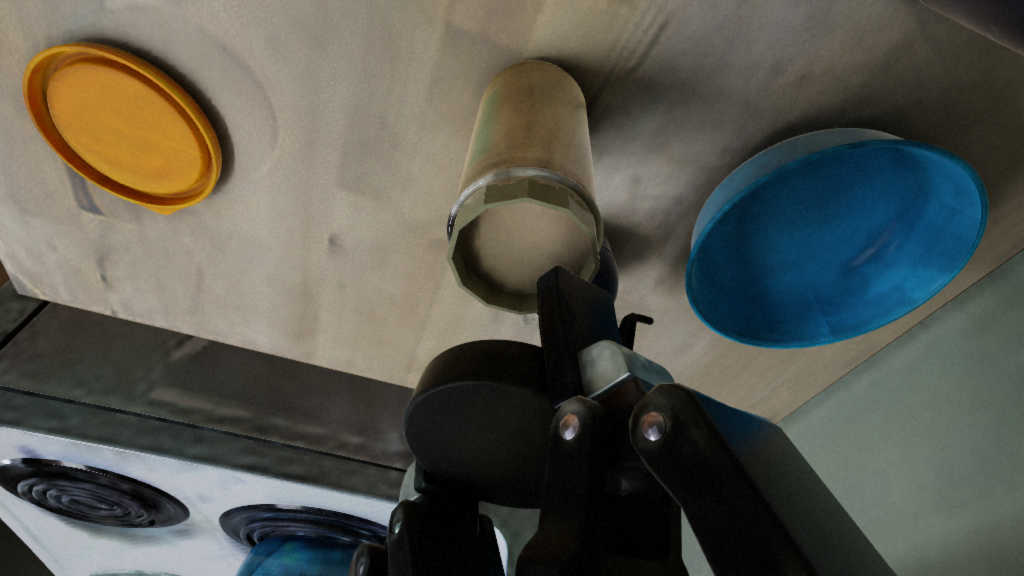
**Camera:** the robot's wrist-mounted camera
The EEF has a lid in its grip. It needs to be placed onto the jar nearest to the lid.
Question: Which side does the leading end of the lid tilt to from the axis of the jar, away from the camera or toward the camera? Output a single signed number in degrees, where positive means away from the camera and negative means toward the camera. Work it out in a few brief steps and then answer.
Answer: If it were straight, the lid would be seen about 58° from end-on
It's seen about 52° from end-on
Its tail end leans 58 - 52 = 6° toward the camera, so its leading end points away from the camera
Answer: 6
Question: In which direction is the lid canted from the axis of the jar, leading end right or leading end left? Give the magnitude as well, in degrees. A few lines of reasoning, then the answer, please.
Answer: Leading end at [512, 409]
10 mm back along its center line: [504, 441]
If it were straight, that would be at [509, 444]
The difference has a component of 5.9 px left
At about 4.08 px/mm, that's 5.9 / 4.08 = 1.4 mm
Its tail end leans asin(1.4 / 10) = 8° that way, so its leading end points right
Answer: 8° right
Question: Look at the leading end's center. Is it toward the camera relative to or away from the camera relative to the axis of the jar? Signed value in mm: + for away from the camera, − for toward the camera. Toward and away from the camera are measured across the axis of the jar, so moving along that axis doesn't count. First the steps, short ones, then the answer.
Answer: Leading end at [512, 409], jar at [522, 262]
Gap along the axis ≈ 37.5 mm
Pushed straight on, it lands at [519, 306]
Its miss has a component of 43.6 px away from the camera
Scale that way ≈ 2.4 px/mm
Offset = 43.6 / 2.4 = 18.2 mm
Answer: 18.2
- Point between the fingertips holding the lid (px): [507, 330]
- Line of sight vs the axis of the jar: 41°
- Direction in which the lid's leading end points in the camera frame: [0.20, -0.60, 0.78]
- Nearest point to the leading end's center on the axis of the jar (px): [515, 367]
